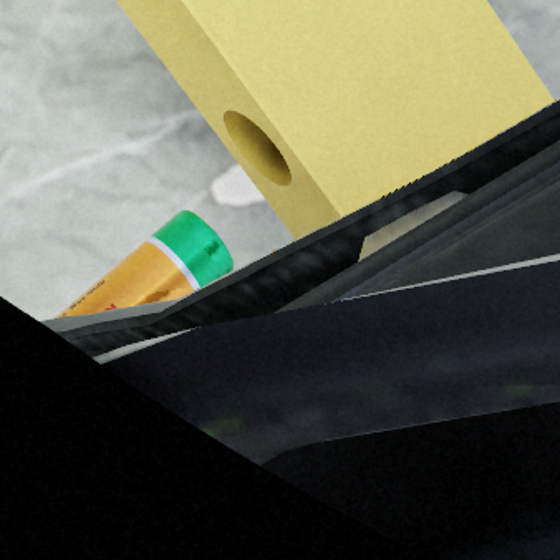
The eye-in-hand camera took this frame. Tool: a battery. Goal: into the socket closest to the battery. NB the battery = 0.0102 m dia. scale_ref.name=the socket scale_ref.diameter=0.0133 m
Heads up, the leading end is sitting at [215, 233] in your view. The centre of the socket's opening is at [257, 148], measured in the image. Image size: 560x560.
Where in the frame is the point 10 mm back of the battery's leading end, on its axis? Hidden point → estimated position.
[156, 283]

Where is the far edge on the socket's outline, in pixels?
[246, 158]

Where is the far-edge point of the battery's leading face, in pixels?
[207, 239]

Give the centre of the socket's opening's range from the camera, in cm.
22.6 cm

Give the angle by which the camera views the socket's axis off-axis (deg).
71.4°

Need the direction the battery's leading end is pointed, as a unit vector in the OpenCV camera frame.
[0.74, -0.64, 0.20]

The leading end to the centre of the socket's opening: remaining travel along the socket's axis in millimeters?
16.3 mm

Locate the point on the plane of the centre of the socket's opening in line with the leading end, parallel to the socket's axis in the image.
[307, 151]

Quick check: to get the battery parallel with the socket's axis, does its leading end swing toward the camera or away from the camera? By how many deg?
Away, 0.5°

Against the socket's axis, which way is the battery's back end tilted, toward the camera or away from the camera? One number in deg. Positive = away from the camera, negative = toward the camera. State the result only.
+0.5

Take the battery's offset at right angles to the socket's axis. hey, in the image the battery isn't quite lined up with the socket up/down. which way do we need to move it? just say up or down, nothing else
up

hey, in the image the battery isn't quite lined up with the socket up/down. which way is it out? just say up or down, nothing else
down

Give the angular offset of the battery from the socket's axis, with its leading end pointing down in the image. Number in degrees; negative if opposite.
+0.8

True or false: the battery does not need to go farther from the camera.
False
